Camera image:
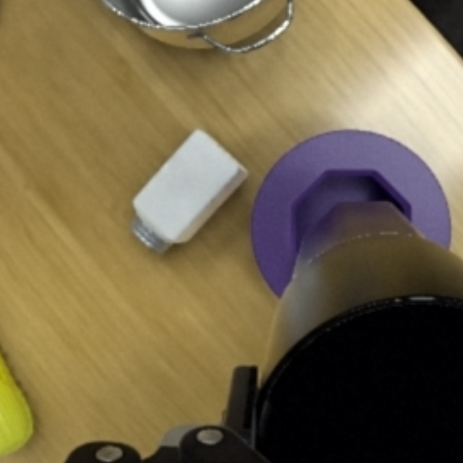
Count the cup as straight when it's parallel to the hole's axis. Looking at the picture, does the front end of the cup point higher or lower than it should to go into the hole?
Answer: higher
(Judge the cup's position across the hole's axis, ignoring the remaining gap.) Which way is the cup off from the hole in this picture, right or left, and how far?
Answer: Right, 3.5 mm
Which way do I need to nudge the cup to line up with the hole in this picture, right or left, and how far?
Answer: Left, 3.5 mm
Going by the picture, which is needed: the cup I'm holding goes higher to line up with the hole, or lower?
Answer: higher
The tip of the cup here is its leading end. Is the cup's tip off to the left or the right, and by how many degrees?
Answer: The left, 3°
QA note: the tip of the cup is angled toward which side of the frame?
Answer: Left
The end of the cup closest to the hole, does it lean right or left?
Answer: It leans left.
